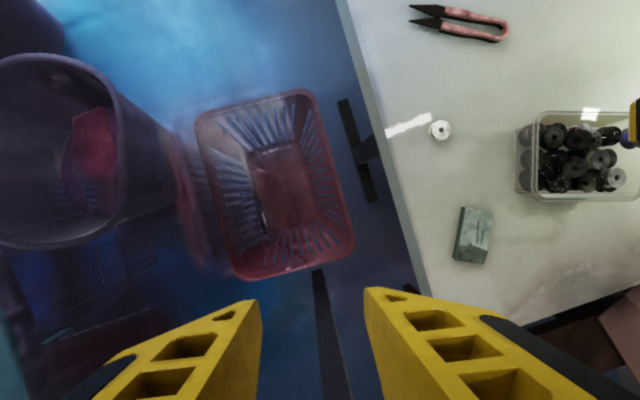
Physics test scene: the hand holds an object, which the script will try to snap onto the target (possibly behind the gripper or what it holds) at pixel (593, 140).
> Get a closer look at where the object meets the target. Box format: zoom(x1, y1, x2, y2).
zoom(540, 100, 640, 200)
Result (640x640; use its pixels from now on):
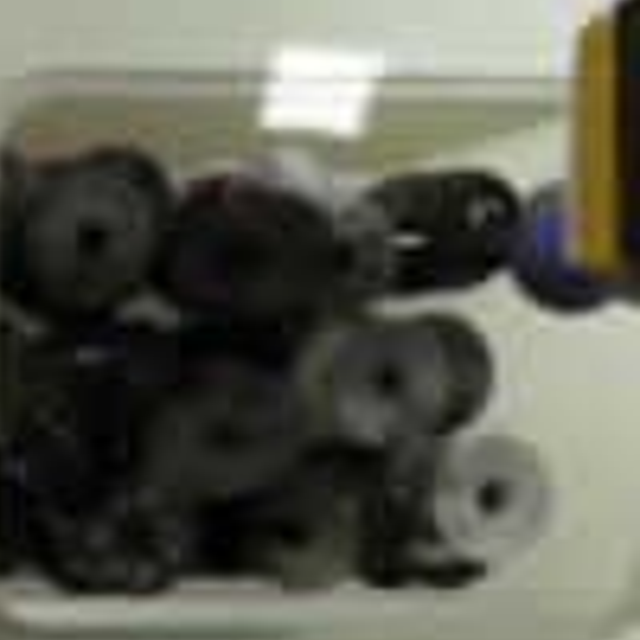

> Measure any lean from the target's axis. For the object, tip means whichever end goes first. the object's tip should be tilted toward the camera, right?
yes
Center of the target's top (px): x=342, y=256

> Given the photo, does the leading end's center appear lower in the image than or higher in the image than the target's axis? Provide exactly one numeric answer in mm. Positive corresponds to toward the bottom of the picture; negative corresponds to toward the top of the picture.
4

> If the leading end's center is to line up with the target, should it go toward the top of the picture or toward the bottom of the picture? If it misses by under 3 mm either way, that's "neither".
Up
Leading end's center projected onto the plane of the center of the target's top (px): x=361, y=279
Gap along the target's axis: 30 mm

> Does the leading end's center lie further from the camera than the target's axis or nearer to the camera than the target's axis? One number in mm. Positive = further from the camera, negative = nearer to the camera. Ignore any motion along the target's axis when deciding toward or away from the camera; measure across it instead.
3

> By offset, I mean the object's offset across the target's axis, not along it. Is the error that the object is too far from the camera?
Yes
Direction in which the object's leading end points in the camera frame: [0.02, -0.03, 1.00]
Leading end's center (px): x=573, y=245
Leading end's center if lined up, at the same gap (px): x=552, y=220
